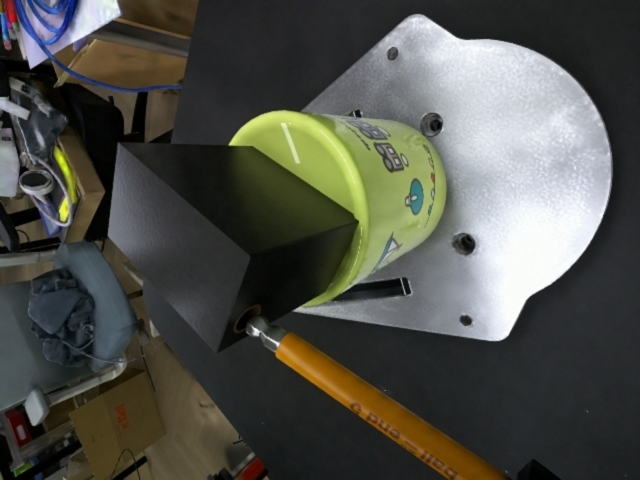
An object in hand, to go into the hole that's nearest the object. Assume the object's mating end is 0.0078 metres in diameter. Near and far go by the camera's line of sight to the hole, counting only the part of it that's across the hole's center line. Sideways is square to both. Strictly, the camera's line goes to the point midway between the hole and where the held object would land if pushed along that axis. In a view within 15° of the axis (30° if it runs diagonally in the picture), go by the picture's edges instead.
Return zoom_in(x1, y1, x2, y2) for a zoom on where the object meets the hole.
zoom_in(190, 280, 320, 410)
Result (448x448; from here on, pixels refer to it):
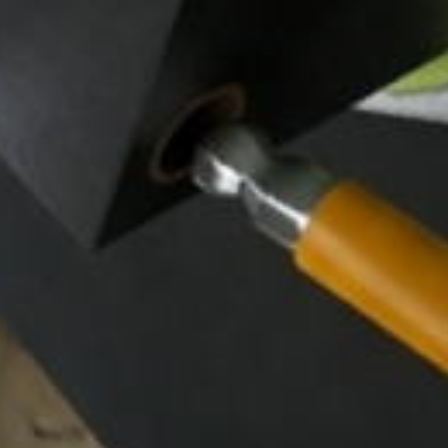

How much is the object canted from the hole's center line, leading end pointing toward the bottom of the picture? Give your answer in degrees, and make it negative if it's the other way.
9
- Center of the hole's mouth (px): (199, 133)
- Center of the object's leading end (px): (210, 143)
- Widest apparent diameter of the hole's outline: 106 px
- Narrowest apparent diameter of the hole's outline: 40 px
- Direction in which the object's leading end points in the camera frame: [-0.83, -0.46, 0.31]
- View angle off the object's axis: 69°
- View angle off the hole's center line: 67°
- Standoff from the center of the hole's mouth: 2.0 mm
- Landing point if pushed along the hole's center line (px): (194, 127)
